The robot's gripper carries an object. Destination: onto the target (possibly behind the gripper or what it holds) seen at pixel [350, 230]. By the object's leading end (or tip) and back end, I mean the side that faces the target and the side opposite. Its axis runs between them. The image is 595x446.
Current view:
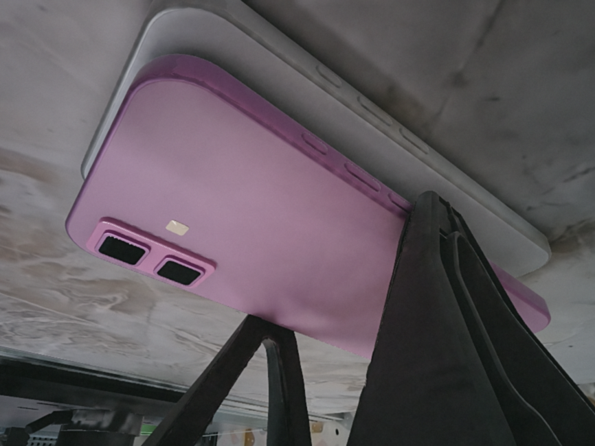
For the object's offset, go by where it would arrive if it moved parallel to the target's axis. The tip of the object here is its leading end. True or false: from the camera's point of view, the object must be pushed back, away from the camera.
False
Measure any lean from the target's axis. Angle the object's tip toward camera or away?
toward
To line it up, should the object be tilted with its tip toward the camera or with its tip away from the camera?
Tilt it 6° with its tip toward the camera.
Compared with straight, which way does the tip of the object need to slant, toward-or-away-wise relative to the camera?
Toward the camera
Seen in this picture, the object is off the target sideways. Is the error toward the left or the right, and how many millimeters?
Toward the left, 3.4 mm
